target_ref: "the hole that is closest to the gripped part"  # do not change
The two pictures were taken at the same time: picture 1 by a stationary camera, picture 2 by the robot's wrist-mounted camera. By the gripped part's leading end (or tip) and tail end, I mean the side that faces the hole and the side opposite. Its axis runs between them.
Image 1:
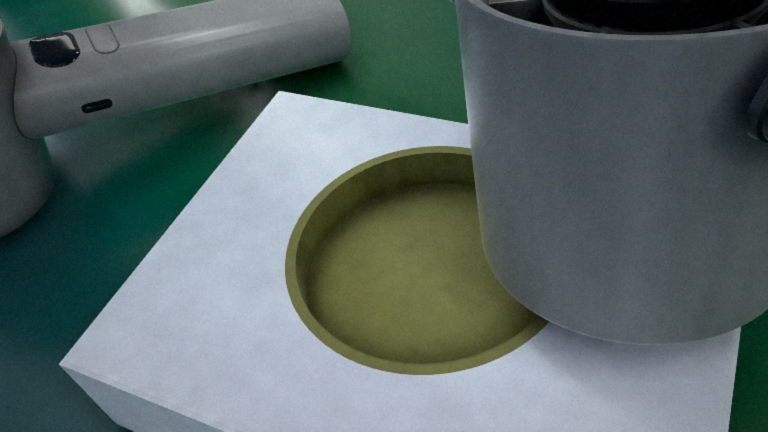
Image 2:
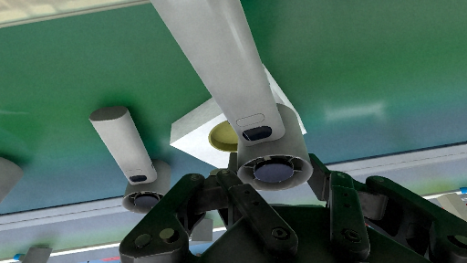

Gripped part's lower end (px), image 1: (628,233)
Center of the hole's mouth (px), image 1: (426,244)
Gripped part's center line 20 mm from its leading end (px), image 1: (636,146)
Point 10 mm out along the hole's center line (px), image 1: (422,213)
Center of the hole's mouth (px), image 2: (237,137)
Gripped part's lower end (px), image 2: (267,124)
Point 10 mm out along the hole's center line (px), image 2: (238,144)
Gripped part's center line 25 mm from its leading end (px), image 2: (270,145)
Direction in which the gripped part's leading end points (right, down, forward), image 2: [0.02, -0.76, 0.65]
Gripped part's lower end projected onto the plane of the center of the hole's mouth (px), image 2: (265,117)
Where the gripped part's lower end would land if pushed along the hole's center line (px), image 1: (622,262)
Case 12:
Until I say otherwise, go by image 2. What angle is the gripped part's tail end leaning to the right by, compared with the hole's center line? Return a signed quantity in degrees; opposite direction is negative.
-7
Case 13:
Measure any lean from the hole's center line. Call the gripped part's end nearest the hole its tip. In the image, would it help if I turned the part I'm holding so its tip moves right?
No
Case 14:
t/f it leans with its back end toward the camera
true
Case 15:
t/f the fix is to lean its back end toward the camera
false
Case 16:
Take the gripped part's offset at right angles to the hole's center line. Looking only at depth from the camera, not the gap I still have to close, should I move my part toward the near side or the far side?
Toward the far side.
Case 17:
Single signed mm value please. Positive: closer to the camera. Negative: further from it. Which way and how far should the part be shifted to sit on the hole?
-22.7
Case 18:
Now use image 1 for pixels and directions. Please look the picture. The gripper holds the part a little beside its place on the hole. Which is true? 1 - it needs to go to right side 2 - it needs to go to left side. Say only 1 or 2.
2
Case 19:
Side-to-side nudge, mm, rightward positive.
-39.6 mm
